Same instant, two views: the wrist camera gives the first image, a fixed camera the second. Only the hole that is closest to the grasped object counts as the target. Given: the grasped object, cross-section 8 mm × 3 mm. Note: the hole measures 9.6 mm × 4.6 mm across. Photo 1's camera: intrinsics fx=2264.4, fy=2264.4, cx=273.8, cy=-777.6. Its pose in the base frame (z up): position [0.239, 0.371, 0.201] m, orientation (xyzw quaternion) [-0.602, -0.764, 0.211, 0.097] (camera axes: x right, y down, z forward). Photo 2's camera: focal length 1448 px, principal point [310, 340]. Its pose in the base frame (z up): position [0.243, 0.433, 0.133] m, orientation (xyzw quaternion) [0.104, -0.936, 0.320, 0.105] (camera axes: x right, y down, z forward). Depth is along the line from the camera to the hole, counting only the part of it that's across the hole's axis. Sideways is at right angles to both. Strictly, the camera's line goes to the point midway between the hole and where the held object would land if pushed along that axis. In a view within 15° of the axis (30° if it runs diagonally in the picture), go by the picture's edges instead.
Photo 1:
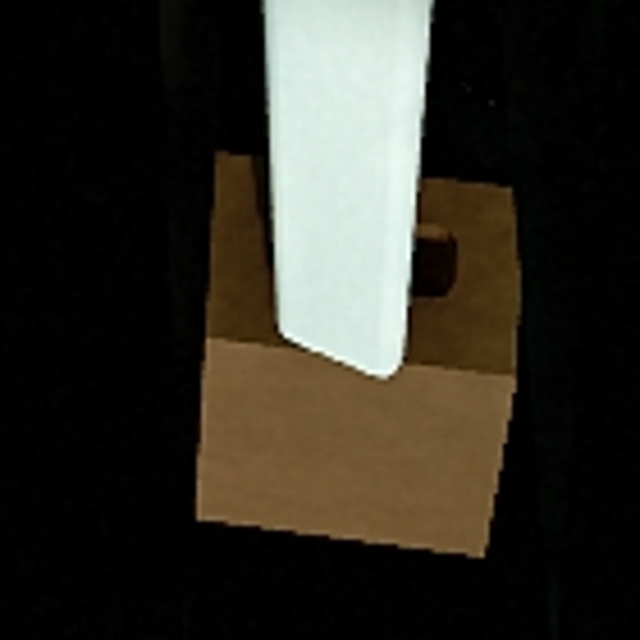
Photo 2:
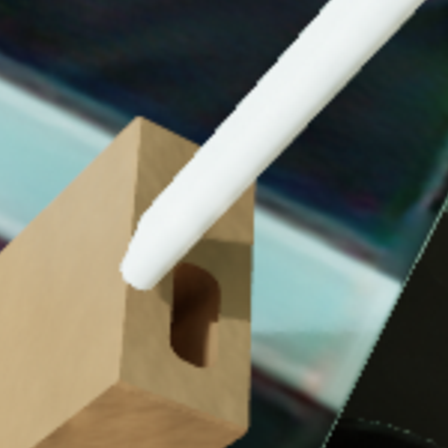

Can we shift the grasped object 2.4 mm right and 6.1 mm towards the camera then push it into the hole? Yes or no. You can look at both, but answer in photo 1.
No. That move goes the wrong way. Tilt the grasped object's rear end 5° away from the camera, pivoting on its leading end. Roll it 15° counterclockwise, as seen from its rear end. Move the grasped object 2.4 mm right and 6.1 mm away from the camera. Then guide it straight in.

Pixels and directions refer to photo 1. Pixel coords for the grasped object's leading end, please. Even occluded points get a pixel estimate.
[340, 333]

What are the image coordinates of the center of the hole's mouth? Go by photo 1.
[384, 255]

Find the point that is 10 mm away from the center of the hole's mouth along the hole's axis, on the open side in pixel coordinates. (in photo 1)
[389, 183]

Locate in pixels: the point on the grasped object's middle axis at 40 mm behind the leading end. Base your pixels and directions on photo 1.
[345, 66]

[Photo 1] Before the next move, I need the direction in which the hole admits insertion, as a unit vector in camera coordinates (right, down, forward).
[0.00, 0.75, 0.66]

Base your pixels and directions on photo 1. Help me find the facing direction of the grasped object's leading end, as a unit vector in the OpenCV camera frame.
[0.02, 0.68, 0.73]

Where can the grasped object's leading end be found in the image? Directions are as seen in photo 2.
[148, 249]

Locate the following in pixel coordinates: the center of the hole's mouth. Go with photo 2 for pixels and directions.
[195, 314]

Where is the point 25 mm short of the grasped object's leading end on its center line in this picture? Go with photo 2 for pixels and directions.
[323, 57]

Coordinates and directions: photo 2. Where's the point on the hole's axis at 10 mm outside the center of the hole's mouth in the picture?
[269, 256]

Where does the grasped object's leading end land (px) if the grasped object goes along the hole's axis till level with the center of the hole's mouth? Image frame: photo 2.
[132, 264]

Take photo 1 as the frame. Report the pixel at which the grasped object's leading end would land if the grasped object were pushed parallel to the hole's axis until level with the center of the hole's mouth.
[339, 349]
